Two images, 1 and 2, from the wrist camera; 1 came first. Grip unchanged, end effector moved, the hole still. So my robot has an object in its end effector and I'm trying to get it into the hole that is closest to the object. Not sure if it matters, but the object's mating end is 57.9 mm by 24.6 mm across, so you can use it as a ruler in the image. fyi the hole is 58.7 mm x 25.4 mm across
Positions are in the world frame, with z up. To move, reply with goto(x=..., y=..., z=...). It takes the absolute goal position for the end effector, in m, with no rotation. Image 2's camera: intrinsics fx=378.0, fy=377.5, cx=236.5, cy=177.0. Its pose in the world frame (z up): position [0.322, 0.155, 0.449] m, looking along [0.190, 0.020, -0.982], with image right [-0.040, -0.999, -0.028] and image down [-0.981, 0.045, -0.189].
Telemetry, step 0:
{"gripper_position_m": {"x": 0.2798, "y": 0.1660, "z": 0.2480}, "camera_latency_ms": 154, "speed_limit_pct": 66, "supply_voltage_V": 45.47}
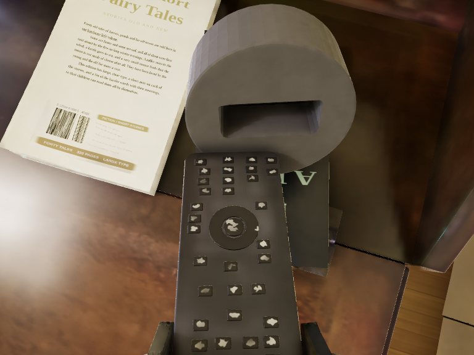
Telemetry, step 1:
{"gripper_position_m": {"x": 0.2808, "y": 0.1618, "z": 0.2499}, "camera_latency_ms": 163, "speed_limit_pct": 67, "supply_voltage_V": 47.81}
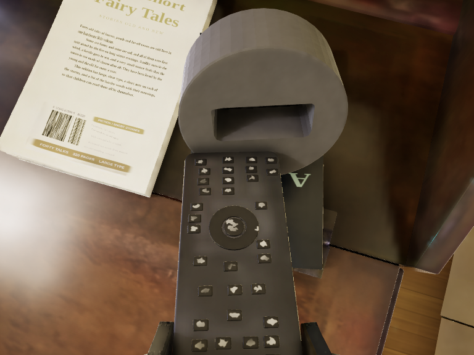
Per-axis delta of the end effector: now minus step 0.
{"x": 0.0010, "y": -0.0042, "z": 0.0019}

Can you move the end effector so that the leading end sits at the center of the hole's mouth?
goto(x=0.2974, y=0.1419, z=0.2758)

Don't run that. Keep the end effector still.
goto(x=0.2808, y=0.1618, z=0.2499)
